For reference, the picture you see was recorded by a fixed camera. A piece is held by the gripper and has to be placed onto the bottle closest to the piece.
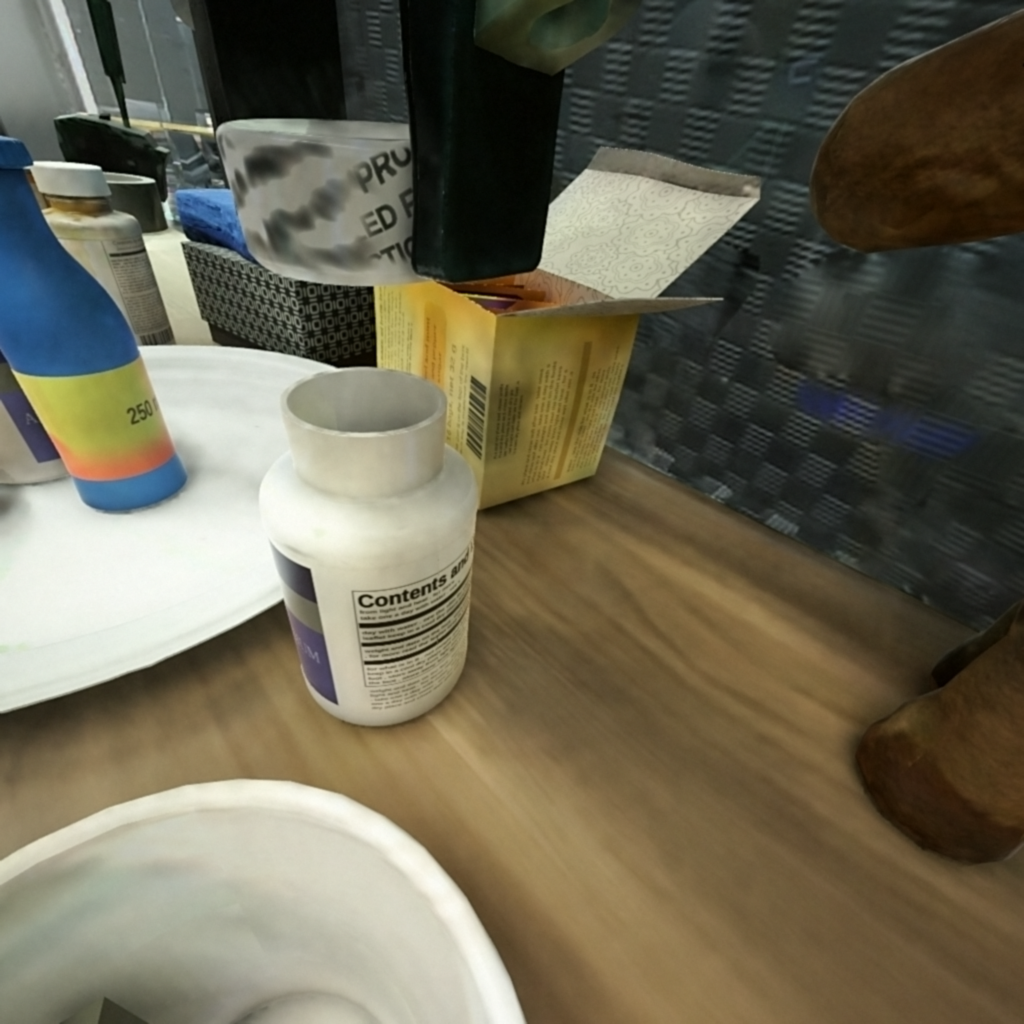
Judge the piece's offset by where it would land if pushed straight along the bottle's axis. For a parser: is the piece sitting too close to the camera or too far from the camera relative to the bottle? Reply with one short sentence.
It is too far from the camera.

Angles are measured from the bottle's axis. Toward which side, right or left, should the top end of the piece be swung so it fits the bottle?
right

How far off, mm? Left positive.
-3.0 mm

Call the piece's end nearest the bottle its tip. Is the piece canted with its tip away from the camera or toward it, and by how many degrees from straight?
Tip away from the camera, 3.1°
